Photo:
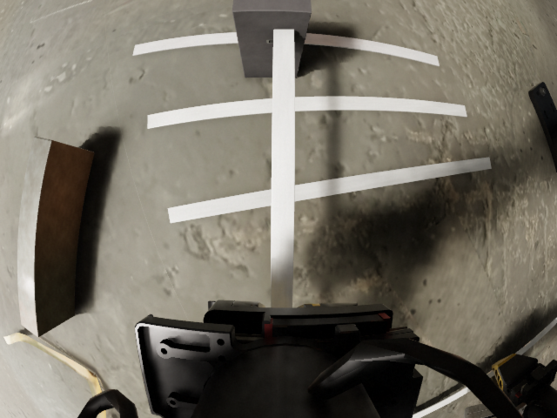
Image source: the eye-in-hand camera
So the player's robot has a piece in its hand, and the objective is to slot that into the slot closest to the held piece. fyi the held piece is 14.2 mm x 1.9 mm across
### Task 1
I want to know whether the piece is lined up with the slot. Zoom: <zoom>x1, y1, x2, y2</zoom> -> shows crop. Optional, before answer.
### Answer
<zoom>250, 0, 350, 100</zoom>
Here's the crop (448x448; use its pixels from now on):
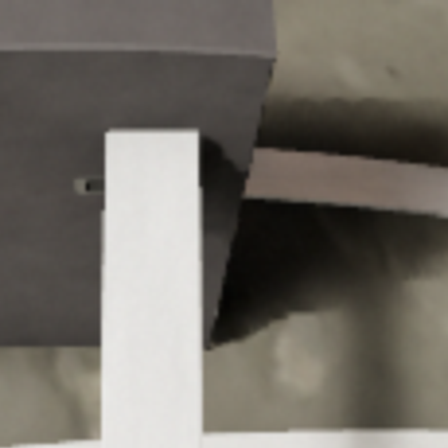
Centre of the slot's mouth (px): (135, 186)
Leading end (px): (152, 134)
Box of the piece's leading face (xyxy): [105, 131, 199, 138]
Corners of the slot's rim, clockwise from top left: (85, 179), (185, 181), (183, 194), (85, 192)
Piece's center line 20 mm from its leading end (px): (152, 239)
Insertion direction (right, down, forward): [0.00, -1.00, -0.02]
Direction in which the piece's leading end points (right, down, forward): [0.01, -1.00, -0.08]
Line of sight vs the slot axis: 55°
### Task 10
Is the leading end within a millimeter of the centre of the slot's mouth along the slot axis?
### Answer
Yes
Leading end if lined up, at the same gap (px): (135, 189)
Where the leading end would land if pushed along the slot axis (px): (152, 131)
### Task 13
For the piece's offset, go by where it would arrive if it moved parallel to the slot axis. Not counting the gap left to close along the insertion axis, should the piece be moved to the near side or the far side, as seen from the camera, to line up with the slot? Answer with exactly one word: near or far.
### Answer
far
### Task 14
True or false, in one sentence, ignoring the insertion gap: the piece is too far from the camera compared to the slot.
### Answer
False, it is not too far from the camera.
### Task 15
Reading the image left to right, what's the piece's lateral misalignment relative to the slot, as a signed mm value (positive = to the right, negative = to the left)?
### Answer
+3 mm
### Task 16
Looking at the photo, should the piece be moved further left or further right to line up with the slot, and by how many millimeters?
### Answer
Further left, 3 mm
